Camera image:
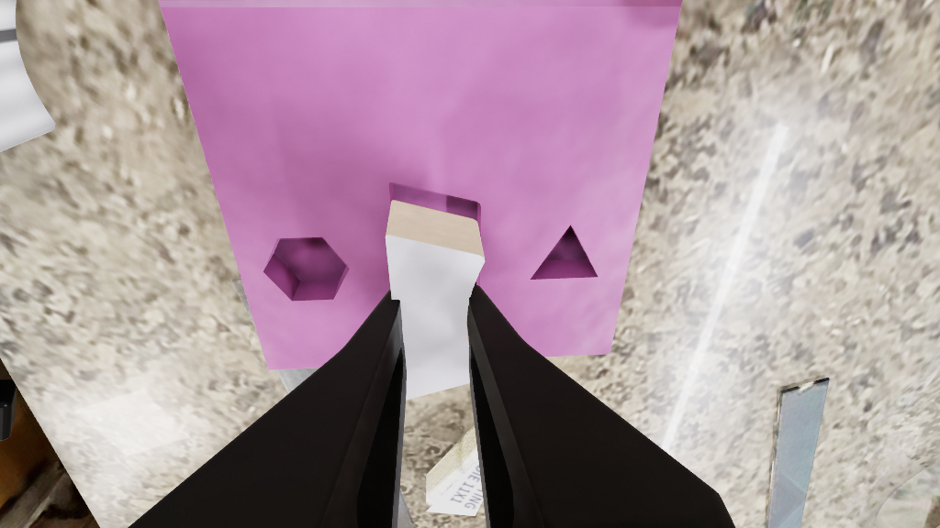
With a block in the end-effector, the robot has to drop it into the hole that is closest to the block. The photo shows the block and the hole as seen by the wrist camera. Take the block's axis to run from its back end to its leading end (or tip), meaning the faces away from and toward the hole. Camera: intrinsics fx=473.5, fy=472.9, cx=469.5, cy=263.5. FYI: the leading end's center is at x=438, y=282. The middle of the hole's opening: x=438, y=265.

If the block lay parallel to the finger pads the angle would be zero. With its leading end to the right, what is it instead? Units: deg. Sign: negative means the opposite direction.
0

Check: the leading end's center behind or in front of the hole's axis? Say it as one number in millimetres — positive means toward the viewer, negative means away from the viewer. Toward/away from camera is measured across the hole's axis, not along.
+2.1

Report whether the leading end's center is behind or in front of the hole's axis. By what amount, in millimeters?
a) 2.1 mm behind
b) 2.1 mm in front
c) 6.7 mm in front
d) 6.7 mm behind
b
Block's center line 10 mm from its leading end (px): x=438, y=305
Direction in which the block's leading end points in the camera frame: [-0.07, -0.52, 0.85]
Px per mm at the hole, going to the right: 3.5
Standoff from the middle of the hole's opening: 12.2 mm
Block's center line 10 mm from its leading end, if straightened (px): x=438, y=305
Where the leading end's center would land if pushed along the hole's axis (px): x=437, y=259
